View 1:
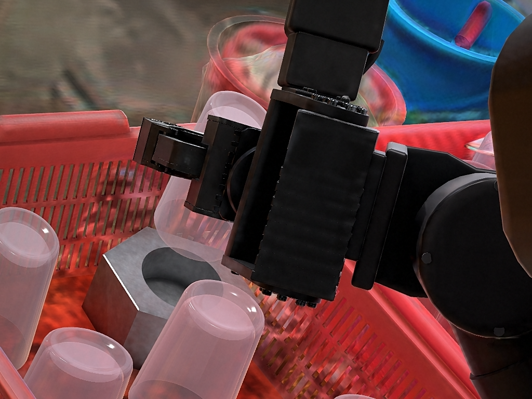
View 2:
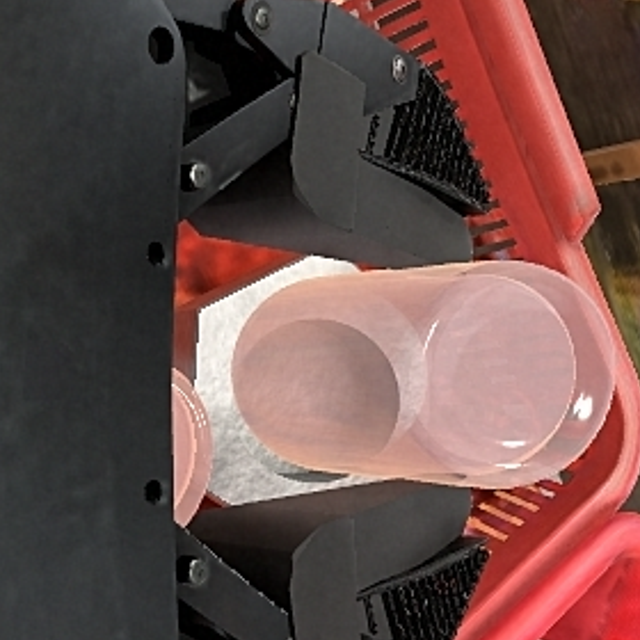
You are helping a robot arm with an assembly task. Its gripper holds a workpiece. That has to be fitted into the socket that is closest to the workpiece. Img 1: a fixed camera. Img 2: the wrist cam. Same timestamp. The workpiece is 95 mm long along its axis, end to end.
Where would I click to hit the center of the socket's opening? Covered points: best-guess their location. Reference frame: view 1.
(182, 278)
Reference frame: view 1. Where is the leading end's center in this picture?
(194, 230)
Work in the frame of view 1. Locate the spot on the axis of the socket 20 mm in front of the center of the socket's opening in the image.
(192, 255)
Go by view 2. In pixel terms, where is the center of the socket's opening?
(319, 401)
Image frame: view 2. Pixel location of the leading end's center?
(335, 373)
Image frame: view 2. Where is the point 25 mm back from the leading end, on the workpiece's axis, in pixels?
(372, 374)
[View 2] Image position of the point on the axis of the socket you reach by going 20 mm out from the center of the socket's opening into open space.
(343, 404)
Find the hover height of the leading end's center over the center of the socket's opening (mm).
52.6 mm
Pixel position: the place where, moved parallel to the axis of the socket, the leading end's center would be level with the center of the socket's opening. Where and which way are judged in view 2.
(271, 369)
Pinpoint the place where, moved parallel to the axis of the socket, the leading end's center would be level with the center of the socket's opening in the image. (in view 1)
(167, 291)
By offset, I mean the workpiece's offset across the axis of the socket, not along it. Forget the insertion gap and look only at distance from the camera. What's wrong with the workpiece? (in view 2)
Too close to the camera.
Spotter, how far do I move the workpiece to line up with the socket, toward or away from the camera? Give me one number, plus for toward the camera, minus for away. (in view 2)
-20.1 mm
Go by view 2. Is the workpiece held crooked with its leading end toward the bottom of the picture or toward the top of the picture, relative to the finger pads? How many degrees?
up, 1°
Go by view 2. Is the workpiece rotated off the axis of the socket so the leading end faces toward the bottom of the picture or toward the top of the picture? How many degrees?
0°
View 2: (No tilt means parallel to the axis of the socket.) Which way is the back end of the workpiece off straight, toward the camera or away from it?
Toward the camera, by 2°.
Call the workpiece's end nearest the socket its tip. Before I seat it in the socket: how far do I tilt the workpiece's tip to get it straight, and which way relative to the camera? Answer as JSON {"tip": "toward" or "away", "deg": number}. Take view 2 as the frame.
{"tip": "toward", "deg": 2}
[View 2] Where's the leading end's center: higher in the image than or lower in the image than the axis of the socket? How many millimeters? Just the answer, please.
higher, 9.3 mm
